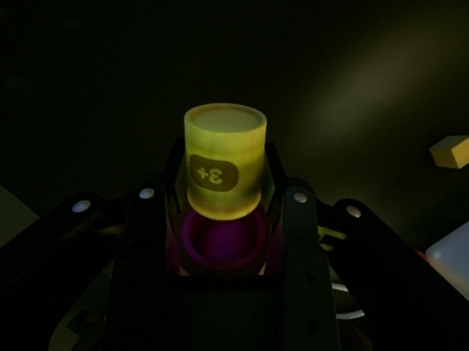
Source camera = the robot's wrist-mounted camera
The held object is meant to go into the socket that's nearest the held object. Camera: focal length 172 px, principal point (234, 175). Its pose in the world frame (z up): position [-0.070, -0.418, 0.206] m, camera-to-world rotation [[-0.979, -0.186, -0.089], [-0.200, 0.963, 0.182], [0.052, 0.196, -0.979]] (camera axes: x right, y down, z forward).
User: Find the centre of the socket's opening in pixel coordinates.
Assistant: (224, 226)

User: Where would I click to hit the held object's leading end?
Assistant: (224, 190)

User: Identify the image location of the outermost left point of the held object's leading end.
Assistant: (187, 190)

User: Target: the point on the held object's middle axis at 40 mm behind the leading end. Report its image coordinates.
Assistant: (225, 132)

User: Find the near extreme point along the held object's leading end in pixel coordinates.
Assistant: (224, 220)

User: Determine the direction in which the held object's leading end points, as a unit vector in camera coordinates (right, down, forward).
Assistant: [-0.05, 0.77, 0.63]

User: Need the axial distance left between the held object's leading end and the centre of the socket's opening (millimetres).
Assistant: 28 mm

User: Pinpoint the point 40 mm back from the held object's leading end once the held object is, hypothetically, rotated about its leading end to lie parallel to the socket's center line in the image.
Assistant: (224, 131)

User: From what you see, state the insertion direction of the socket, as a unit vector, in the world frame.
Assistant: [-0.17, 0.89, -0.43]

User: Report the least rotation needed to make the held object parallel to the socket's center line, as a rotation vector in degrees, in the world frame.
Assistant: [2, 1, 1]

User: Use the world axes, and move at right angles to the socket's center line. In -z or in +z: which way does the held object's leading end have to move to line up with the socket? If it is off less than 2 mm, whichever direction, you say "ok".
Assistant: +z

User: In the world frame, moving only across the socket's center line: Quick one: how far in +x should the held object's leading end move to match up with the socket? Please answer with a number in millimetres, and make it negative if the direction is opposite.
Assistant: -1

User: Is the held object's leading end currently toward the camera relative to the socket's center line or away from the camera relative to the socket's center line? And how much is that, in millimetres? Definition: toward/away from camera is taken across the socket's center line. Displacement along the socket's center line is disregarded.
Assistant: Away, 8 mm

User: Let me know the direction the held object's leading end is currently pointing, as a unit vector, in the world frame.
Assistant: [-0.15, 0.87, -0.47]

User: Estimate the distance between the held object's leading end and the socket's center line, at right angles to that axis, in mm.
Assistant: 8 mm

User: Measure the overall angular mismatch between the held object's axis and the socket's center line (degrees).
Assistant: 3°
